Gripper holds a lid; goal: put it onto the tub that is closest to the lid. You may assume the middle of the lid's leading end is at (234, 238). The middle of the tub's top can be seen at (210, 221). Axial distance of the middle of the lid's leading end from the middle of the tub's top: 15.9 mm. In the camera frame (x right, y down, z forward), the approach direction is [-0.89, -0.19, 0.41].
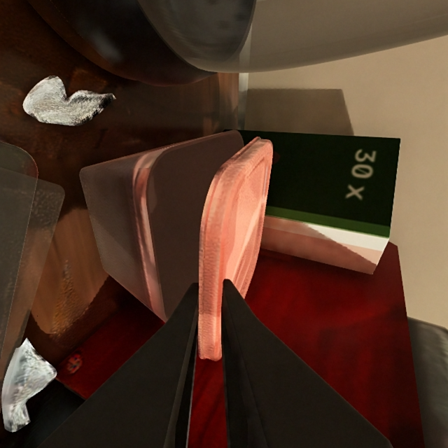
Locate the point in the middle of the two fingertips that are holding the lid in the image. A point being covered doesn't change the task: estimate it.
(210, 292)
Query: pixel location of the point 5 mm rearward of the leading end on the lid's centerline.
(242, 240)
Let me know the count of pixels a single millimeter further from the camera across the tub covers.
0.8
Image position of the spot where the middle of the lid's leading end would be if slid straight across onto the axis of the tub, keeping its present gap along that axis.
(234, 226)
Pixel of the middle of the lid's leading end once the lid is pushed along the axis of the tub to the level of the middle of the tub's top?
(211, 233)
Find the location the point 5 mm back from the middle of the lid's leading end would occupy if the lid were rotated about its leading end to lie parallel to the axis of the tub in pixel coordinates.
(242, 240)
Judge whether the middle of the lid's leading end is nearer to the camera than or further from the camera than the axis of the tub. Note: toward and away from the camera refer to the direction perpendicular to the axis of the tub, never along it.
further
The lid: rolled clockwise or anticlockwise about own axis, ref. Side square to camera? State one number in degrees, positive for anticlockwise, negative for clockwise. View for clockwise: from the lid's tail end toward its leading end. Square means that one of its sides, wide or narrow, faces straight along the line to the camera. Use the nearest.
32.5
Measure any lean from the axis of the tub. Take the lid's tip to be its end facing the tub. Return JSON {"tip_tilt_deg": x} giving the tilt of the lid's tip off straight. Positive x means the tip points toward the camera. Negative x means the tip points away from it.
{"tip_tilt_deg": 9.8}
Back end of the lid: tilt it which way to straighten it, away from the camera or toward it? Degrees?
Toward the camera, 9.8°
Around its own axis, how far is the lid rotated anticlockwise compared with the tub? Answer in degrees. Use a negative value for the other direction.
1.0
